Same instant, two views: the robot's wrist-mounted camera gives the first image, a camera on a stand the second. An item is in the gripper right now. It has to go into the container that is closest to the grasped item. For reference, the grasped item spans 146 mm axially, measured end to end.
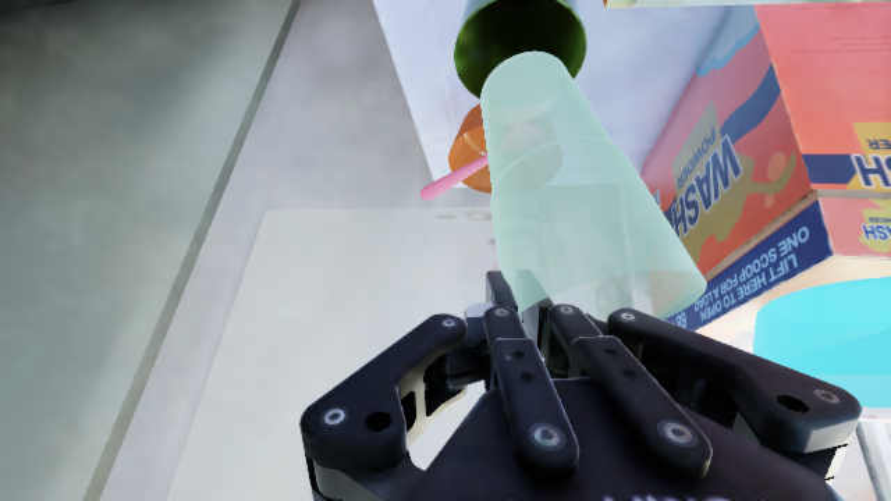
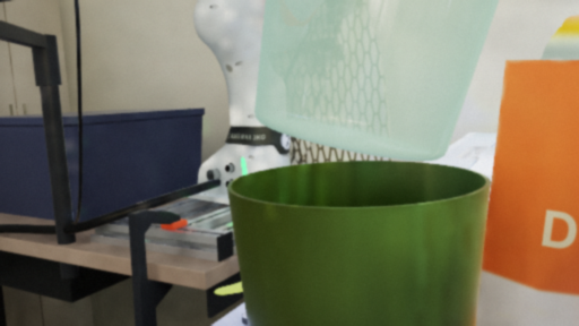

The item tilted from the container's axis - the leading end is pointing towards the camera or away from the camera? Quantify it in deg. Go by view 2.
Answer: 1.3 degrees away
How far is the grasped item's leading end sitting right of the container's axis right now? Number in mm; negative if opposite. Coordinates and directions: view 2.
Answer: -1.7
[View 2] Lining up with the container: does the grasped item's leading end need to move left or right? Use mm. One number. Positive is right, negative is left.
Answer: +1.7
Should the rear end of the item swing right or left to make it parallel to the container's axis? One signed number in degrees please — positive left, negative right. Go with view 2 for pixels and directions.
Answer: +13.9
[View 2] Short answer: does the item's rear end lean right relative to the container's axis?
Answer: yes
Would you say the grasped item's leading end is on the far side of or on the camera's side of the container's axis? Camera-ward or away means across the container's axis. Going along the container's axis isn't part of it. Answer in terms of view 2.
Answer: camera's side
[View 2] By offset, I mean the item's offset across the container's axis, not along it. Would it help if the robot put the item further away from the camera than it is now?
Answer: Yes
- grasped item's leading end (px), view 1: (522, 91)
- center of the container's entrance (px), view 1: (518, 58)
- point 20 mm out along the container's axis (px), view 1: (517, 82)
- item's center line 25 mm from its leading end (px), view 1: (532, 119)
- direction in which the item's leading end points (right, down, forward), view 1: [-0.12, -0.85, 0.51]
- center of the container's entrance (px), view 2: (354, 179)
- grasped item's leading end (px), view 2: (347, 138)
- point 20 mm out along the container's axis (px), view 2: (352, 113)
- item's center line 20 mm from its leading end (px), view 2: (363, 66)
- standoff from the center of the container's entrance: 14.0 mm
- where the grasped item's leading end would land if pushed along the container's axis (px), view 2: (349, 187)
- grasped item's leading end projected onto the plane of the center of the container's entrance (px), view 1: (523, 75)
